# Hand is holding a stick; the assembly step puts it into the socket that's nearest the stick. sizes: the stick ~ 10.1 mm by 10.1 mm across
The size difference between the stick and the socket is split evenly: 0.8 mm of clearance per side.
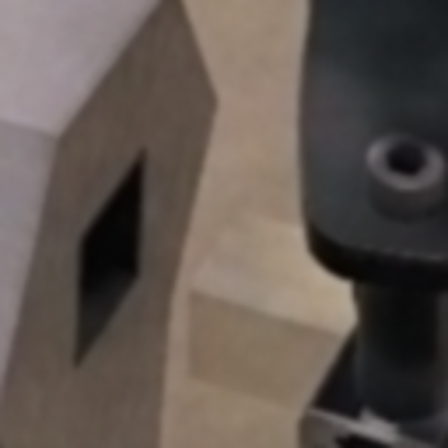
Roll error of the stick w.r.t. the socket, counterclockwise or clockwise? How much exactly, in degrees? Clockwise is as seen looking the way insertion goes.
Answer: Counterclockwise, 4°

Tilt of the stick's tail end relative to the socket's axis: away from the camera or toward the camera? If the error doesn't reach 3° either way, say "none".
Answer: none

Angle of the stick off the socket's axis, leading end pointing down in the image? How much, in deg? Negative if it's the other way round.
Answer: 0

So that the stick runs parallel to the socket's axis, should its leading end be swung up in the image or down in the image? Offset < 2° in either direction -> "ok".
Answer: ok

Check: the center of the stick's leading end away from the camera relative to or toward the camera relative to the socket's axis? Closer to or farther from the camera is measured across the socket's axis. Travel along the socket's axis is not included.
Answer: Away

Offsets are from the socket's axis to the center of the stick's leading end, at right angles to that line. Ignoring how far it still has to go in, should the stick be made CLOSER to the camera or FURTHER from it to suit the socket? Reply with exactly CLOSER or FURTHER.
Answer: CLOSER
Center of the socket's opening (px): (110, 257)
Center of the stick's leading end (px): (211, 293)
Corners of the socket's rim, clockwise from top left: (141, 158), (136, 273), (79, 356), (83, 240)
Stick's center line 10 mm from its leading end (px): (327, 327)
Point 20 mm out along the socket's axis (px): (345, 325)
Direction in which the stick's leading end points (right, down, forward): [-0.92, -0.28, 0.27]
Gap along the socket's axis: 8.0 mm
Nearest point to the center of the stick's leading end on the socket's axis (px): (203, 284)
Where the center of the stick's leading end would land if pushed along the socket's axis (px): (119, 266)
